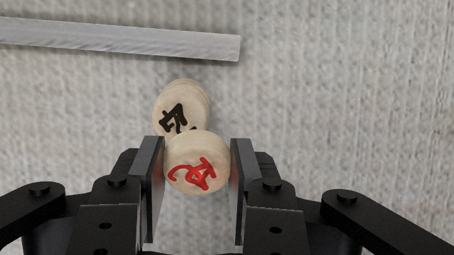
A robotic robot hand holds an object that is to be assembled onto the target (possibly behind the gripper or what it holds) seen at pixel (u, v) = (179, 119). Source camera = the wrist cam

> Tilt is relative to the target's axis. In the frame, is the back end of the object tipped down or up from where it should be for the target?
down
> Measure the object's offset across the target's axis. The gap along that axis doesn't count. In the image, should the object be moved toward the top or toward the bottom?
Top
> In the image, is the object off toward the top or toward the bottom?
Bottom
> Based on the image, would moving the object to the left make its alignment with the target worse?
No
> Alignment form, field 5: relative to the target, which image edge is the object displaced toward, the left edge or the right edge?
Right edge
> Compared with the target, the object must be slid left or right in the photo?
Left
